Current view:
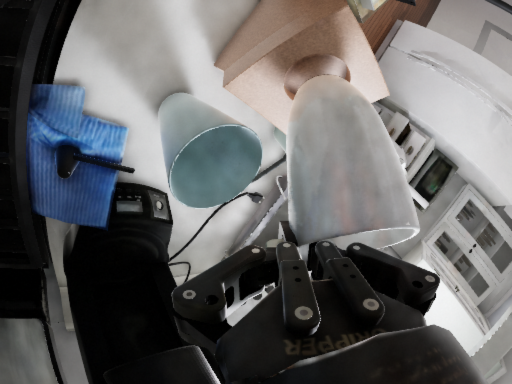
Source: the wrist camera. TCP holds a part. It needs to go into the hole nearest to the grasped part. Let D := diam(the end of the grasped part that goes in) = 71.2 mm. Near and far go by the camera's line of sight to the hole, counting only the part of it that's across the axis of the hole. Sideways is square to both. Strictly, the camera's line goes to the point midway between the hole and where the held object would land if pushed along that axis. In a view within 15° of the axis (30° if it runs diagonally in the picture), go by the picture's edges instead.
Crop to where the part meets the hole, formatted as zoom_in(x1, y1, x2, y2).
zoom_in(180, 0, 490, 310)
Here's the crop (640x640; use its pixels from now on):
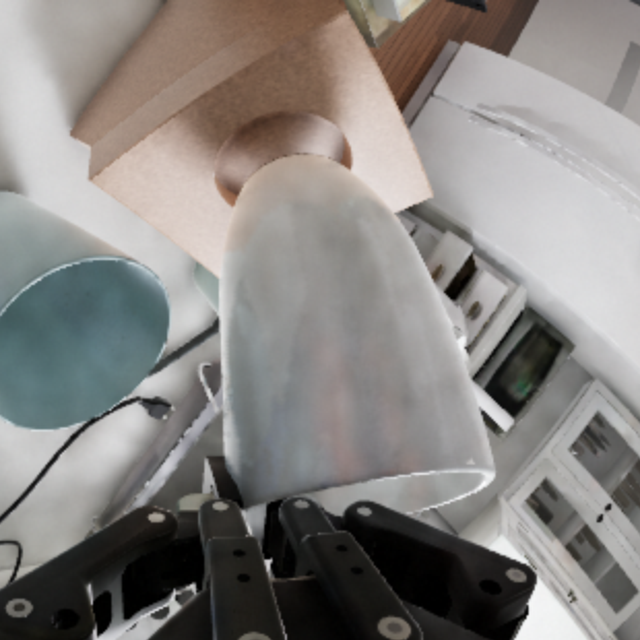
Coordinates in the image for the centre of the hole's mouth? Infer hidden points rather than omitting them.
(284, 170)
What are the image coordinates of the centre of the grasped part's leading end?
(298, 201)
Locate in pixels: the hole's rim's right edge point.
(351, 151)
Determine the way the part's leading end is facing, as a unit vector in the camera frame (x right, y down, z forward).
[-0.02, -0.92, 0.40]
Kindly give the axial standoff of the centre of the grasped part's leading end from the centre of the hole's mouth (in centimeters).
1.49 cm
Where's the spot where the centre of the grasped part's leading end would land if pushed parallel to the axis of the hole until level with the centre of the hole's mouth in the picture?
(291, 182)
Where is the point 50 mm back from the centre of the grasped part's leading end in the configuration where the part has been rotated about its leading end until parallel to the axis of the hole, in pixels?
(323, 279)
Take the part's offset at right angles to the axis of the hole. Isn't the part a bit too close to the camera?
No
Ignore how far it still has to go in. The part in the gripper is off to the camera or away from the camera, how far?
Away from the camera, 9.6 mm.
